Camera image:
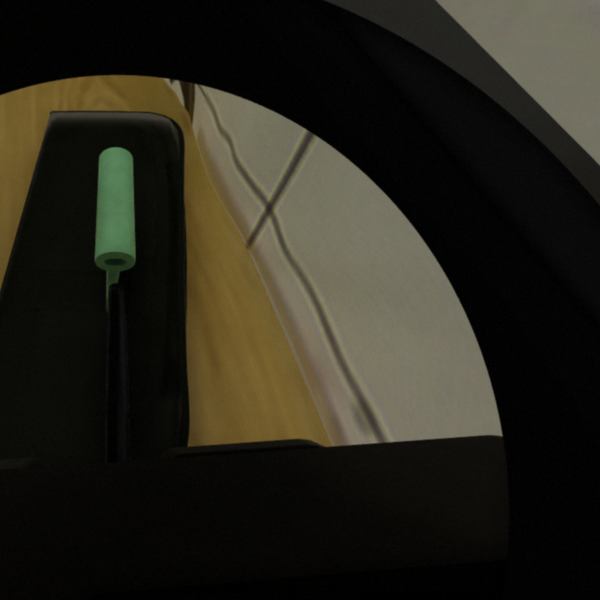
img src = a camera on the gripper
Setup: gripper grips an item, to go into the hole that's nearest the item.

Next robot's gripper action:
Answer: Swing the item's tail end 15 degrees closer to the camera, pivoting on its leading end. Shift the item 1.6 mm farther from the camera. Then slide it straight in.
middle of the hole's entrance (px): (115,262)
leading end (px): (115,283)
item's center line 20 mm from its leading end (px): (116,350)
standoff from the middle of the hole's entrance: 8.5 mm
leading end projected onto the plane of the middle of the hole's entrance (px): (116,259)
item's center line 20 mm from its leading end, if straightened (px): (115,347)
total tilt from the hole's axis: 15 degrees
